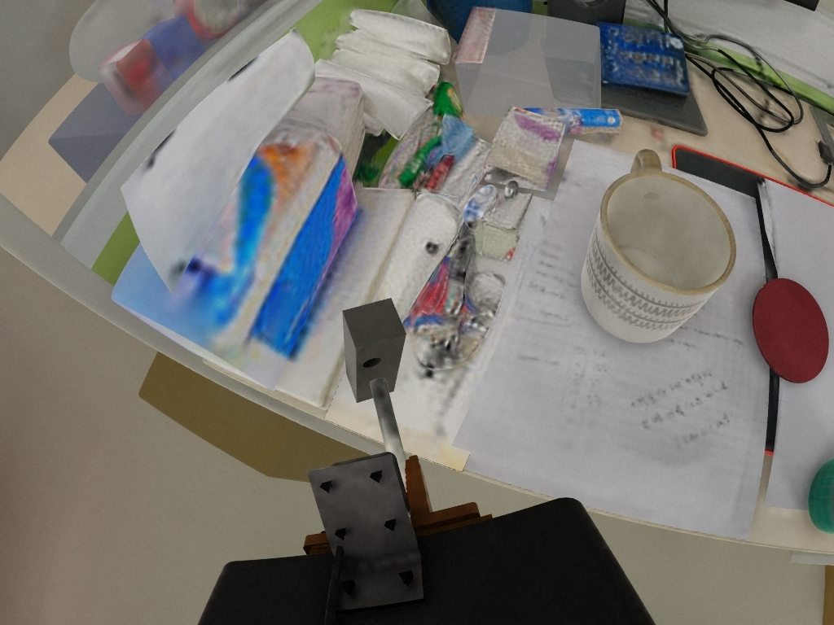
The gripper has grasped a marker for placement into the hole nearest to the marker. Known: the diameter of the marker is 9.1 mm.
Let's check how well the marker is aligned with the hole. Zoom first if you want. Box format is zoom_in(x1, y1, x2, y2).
zoom_in(330, 340, 450, 460)
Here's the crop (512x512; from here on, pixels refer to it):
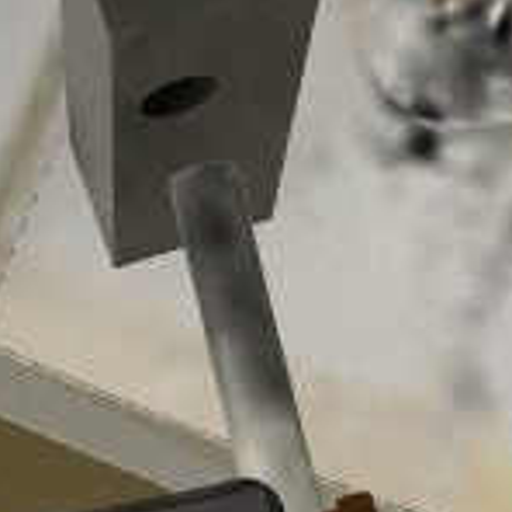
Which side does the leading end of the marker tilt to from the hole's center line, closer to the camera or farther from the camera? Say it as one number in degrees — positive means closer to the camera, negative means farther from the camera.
+7
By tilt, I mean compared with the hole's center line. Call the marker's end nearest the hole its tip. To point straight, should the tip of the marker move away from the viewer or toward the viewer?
away
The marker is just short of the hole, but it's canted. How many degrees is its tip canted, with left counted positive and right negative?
-7°
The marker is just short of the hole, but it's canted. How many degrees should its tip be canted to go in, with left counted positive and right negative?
+7°
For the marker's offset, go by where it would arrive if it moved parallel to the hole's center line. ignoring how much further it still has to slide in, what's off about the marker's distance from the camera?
it's too far
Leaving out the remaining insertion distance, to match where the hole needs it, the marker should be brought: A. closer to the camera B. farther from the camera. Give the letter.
A
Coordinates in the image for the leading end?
(202, 170)
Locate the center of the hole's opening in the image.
(178, 96)
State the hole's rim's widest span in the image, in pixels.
82
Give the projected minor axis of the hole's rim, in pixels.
32
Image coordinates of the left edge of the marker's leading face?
(167, 178)
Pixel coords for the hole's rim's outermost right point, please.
(217, 82)
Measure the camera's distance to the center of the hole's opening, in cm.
22.5 cm
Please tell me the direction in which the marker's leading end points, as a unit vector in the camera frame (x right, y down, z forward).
[-0.25, -0.90, 0.35]
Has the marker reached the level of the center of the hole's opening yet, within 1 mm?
No
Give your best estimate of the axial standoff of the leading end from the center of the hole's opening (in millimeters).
9.5
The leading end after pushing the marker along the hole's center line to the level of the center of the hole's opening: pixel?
(177, 104)
